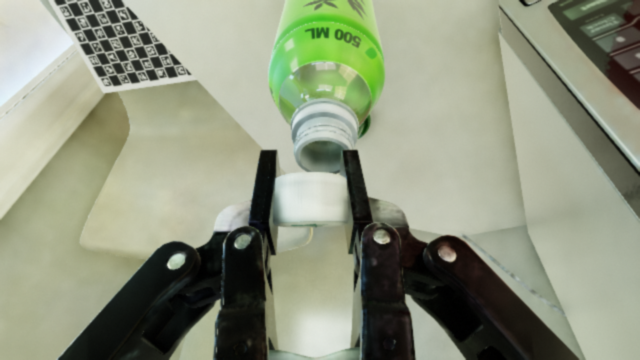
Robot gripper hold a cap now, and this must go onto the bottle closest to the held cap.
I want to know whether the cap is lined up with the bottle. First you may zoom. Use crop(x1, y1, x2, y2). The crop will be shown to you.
crop(260, 80, 430, 250)
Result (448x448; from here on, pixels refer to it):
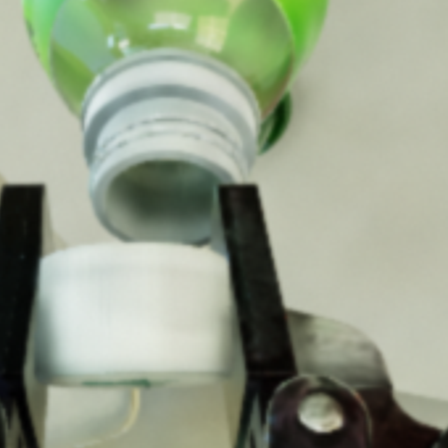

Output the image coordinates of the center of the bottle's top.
(167, 205)

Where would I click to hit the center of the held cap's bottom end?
(133, 265)

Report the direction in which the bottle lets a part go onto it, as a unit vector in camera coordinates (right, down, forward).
[0.03, -0.78, 0.62]

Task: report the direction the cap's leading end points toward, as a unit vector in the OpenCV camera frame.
[-0.02, -0.97, 0.23]

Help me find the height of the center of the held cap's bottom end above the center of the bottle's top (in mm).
16

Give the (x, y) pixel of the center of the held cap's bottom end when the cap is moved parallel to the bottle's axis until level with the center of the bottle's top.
(138, 188)

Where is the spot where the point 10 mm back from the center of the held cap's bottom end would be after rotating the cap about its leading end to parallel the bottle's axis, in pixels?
(129, 321)

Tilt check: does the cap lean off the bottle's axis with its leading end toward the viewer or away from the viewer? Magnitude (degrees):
24.6° toward

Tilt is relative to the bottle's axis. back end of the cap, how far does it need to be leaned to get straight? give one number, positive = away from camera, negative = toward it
-24.6°

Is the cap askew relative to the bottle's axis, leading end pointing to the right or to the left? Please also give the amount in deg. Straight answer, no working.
4.0° left

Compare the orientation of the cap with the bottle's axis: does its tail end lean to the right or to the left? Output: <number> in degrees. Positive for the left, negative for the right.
-4.0

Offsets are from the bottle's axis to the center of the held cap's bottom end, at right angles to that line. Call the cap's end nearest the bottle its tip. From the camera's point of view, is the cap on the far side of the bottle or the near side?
The near side

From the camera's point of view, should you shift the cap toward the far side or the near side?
The far side
